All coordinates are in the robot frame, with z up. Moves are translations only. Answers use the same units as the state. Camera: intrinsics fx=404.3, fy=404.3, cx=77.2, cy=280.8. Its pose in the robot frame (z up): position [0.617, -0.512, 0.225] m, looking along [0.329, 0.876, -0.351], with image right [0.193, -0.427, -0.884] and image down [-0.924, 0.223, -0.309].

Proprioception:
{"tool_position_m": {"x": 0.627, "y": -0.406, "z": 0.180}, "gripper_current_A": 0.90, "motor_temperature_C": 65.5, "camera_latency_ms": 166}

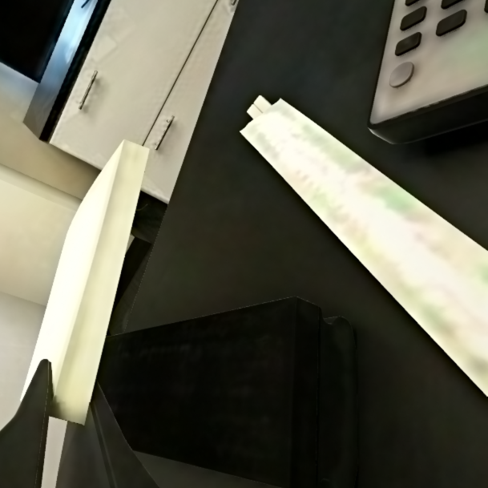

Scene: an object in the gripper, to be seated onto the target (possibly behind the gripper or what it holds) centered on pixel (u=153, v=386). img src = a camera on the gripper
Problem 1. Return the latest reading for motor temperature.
65.5 C
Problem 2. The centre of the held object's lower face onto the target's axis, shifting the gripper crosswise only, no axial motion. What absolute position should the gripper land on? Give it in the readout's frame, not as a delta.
{"x": 0.607, "y": -0.388, "z": 0.180}
